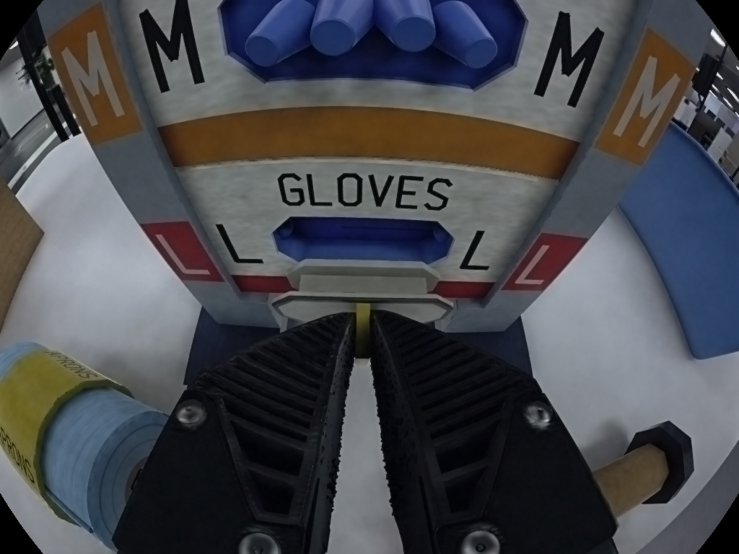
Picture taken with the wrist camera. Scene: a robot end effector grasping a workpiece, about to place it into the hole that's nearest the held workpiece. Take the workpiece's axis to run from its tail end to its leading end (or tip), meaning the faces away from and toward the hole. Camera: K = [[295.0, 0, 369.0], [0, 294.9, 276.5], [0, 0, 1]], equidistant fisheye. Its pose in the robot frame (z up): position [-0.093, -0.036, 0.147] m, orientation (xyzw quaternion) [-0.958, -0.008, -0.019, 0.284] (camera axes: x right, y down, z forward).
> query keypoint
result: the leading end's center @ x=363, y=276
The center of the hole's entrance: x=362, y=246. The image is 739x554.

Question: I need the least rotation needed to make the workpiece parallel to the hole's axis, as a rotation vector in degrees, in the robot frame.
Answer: [-8, 0, 0]

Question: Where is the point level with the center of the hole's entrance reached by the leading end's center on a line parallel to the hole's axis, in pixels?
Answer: x=363, y=264

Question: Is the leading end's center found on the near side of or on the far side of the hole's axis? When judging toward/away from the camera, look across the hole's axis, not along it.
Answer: far side

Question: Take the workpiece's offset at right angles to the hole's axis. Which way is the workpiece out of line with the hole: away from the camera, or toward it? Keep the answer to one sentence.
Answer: It is out of line away from the camera.

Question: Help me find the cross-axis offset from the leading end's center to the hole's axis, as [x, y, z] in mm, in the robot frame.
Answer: [-0.6, 0.0, 9.9]

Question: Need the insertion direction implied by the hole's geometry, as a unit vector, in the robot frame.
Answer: [0.00, 1.00, 0.00]

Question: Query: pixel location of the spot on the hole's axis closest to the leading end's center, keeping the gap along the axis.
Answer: x=362, y=259

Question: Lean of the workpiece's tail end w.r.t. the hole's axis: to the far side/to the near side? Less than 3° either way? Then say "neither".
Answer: far side

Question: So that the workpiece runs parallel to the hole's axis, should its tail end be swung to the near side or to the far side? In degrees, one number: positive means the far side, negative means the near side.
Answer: -8.5

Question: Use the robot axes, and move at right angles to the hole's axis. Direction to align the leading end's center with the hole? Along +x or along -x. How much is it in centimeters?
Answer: 0.06 cm -x

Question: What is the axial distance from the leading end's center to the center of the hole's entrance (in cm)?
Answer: 0.52

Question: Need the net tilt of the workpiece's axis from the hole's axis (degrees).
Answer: 8.5
